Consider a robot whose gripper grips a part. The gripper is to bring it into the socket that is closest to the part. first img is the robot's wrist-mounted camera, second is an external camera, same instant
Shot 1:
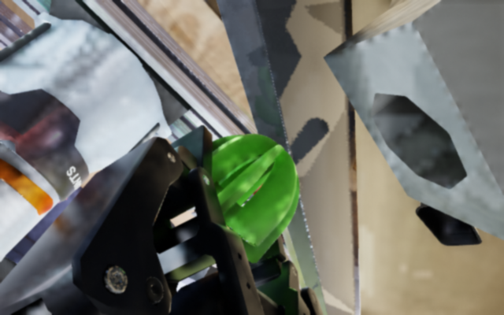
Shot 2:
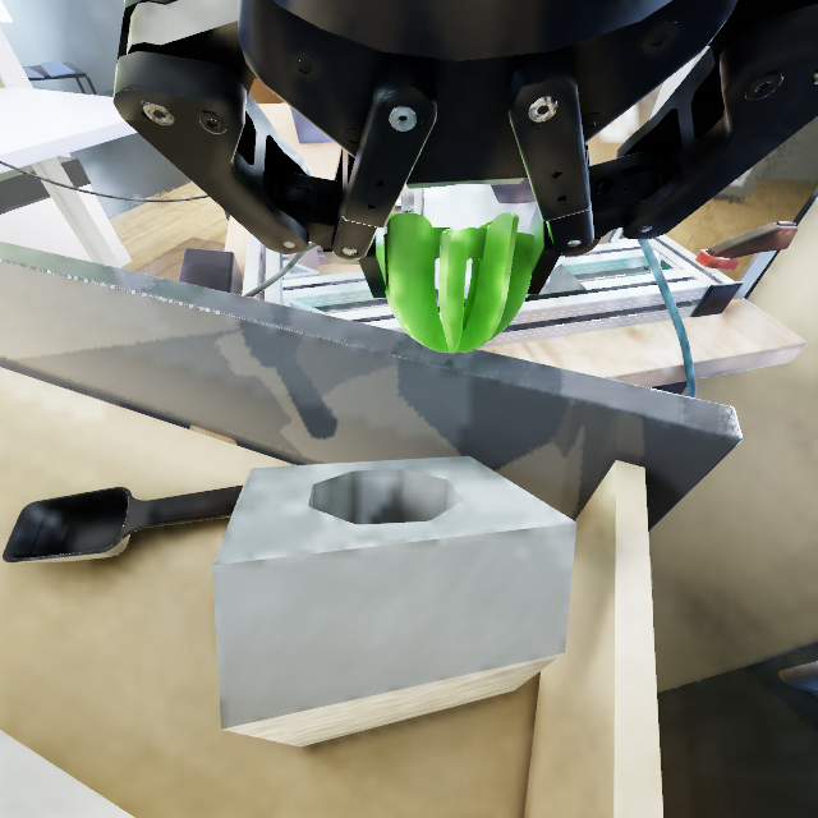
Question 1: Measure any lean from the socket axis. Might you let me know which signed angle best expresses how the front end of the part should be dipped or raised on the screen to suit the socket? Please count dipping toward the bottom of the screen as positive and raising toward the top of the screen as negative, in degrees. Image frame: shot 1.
+9°
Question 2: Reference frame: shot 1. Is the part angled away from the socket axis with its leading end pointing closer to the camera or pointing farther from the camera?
farther
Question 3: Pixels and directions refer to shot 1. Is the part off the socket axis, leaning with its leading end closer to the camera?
no
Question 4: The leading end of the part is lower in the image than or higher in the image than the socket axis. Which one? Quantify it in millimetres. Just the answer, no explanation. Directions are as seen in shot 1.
35.1 mm higher
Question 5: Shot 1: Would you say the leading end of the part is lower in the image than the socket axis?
no
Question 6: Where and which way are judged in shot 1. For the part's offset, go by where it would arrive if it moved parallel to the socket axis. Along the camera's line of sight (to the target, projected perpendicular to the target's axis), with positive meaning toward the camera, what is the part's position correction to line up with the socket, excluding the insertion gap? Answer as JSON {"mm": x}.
{"mm": 3.5}
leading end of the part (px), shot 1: [282, 150]
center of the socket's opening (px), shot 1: [412, 140]
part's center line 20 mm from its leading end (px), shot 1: [256, 176]
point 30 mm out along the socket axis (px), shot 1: [364, 176]
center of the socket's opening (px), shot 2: [384, 491]
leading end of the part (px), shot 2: [450, 351]
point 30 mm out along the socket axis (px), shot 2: [386, 415]
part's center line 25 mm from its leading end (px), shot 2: [453, 290]
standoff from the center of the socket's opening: 54.4 mm
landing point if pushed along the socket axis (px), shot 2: [446, 474]
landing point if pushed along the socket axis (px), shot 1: [365, 89]
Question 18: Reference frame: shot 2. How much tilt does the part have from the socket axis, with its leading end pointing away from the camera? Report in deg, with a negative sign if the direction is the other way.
+14
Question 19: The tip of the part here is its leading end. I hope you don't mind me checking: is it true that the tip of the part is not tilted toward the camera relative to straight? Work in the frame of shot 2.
Yes
